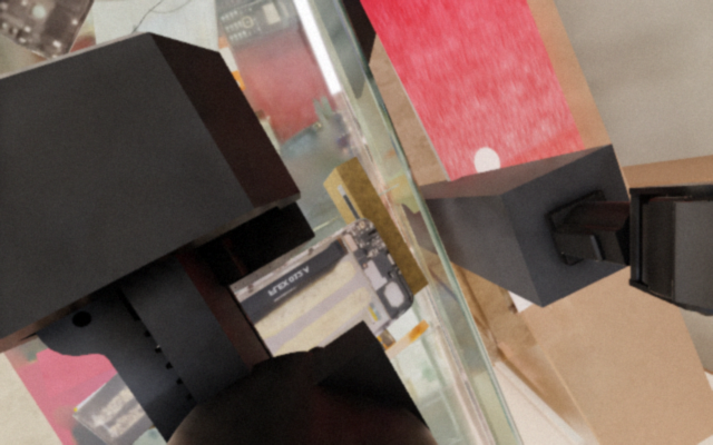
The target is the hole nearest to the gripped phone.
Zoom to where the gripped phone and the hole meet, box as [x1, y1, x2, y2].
[180, 75, 550, 445]
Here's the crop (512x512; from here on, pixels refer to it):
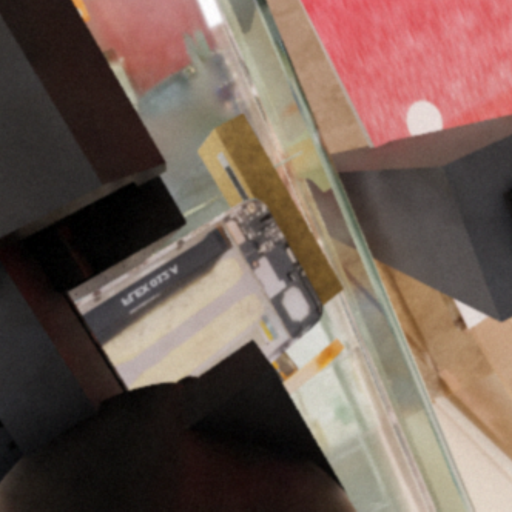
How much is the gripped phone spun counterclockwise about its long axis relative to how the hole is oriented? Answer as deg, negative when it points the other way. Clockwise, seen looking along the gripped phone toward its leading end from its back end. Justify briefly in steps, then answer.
Across its leading end, its midline runs from (260, 199) to (321, 306)
Matched to the hole, that would run from (261, 199) to (321, 306)
So it's rolled about 0°
So: 0
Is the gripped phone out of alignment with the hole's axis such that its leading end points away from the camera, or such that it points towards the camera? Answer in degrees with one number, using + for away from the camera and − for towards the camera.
+5
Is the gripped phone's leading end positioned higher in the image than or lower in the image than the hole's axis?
lower
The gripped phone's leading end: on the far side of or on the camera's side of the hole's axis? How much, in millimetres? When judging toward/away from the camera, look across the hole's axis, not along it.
Hard to tell from this view: somewhere between 40.0 mm to the camera's side and 27.0 mm to the camera's side. I'd look again from closer, or from another side.
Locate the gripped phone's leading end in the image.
(291, 254)
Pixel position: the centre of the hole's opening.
(257, 218)
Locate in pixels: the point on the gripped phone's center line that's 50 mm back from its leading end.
(206, 317)
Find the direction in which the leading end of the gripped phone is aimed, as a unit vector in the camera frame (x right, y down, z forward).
[0.79, -0.49, 0.37]
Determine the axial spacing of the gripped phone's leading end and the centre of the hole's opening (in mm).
7.6 mm
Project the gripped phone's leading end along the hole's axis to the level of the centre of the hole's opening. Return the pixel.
(303, 245)
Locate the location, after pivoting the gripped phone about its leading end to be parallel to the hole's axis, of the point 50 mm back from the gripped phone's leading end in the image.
(204, 316)
